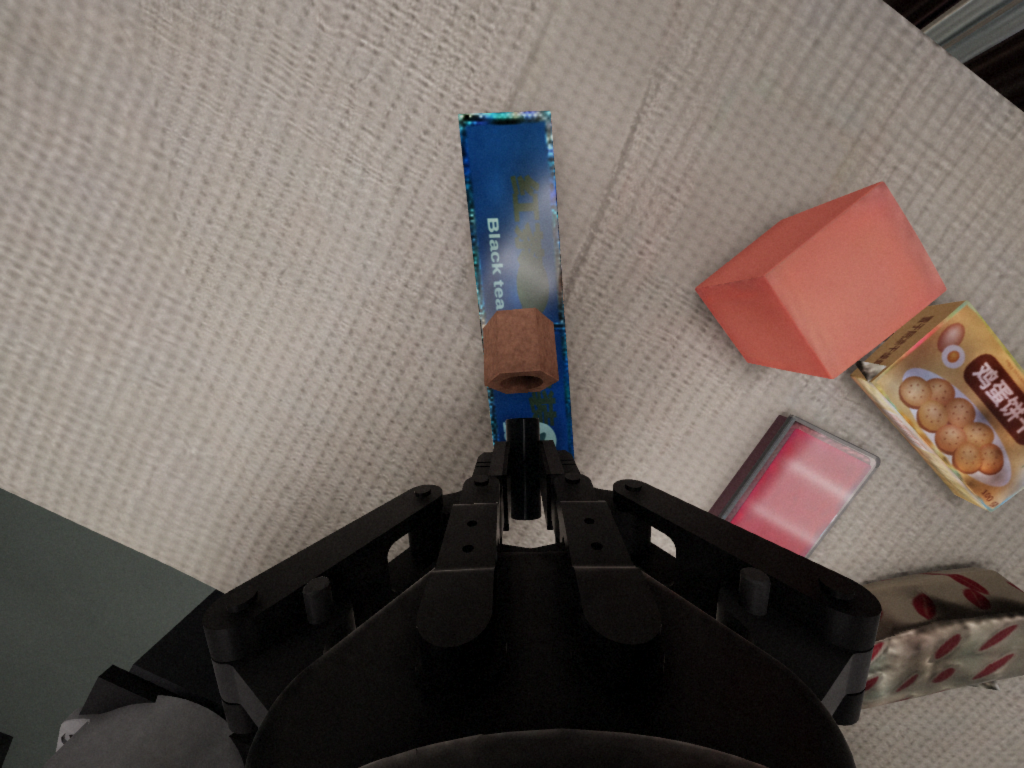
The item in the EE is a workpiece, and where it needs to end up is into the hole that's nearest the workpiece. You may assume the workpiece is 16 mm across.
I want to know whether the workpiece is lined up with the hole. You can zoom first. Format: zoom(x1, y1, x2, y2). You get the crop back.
zoom(390, 330, 610, 550)
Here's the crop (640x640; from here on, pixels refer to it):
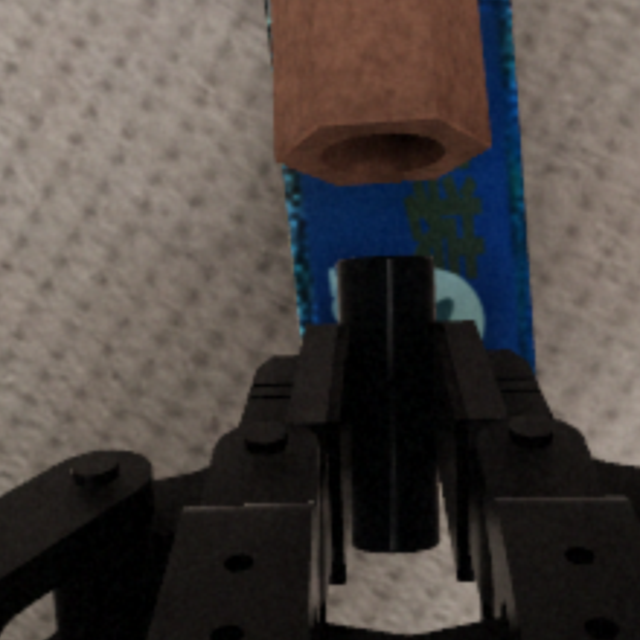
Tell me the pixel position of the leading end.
x=385, y=259
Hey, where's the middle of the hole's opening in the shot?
x=382, y=155
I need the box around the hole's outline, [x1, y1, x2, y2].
[319, 133, 445, 174]
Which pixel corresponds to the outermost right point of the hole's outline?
x=445, y=151
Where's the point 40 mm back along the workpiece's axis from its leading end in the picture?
x=394, y=516
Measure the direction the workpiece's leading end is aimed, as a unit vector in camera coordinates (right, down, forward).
[-0.03, -0.98, 0.18]
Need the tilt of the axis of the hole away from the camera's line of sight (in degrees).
71 degrees
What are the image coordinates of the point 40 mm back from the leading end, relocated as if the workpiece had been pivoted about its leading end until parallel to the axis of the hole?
x=400, y=521
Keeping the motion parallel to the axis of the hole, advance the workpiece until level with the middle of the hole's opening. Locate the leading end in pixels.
x=380, y=176
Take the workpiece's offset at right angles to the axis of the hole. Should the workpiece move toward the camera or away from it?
toward
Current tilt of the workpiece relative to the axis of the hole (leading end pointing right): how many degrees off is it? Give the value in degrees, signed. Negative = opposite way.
1
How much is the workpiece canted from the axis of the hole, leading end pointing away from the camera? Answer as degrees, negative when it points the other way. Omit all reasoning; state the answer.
-9
